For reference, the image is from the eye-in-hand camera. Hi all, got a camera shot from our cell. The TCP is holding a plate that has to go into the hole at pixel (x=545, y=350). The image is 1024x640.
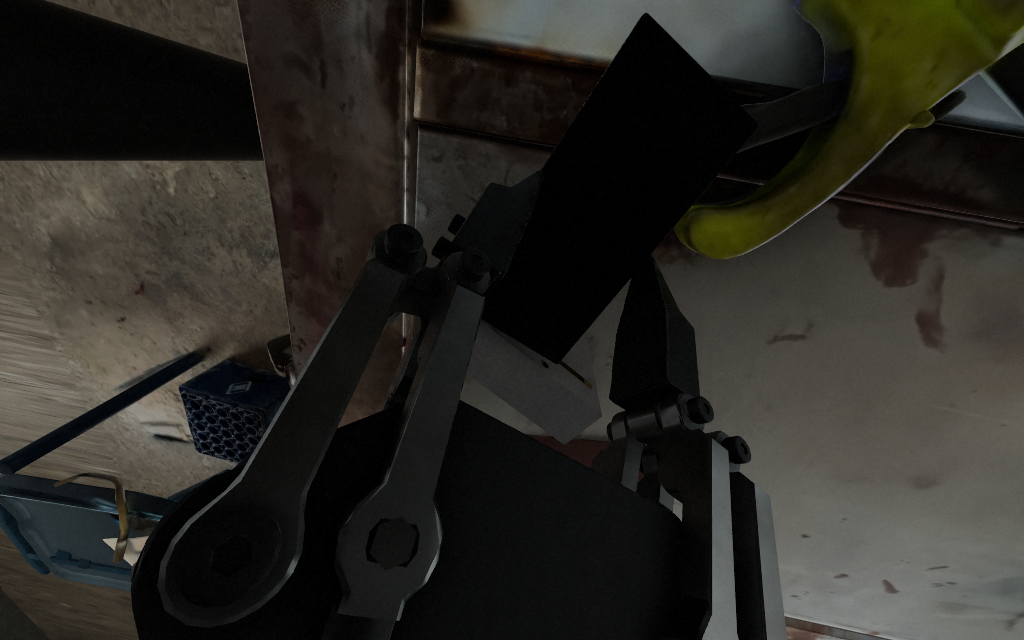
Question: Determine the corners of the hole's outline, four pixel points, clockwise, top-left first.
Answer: (505, 315), (583, 378), (584, 383), (503, 319)

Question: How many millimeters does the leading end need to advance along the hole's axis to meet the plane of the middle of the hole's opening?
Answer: 5.3 mm

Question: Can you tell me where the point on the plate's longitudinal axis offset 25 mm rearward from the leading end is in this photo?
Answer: (543, 287)

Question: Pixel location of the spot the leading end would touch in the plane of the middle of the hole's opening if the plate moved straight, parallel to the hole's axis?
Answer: (500, 342)

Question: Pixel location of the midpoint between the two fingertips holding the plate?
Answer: (593, 219)

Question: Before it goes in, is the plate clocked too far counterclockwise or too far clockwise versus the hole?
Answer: counterclockwise

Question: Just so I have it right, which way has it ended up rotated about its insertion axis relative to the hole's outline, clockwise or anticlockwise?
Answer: Anticlockwise

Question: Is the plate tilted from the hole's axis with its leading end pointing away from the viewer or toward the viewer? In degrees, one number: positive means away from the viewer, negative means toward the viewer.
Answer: -3

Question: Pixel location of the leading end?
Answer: (508, 334)

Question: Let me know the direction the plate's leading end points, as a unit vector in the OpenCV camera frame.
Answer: [-0.56, 0.76, 0.33]

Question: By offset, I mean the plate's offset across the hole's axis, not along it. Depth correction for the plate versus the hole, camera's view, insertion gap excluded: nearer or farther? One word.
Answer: farther

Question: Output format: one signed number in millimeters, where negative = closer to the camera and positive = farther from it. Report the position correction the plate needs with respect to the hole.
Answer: 29.0

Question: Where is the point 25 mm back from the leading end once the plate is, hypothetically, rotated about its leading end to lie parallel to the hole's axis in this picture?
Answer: (547, 293)

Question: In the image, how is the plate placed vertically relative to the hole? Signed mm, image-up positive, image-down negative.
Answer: +17.1 mm

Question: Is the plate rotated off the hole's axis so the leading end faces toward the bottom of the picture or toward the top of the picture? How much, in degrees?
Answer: 7 degrees down

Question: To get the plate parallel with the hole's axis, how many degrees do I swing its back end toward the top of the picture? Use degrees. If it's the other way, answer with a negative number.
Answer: -7
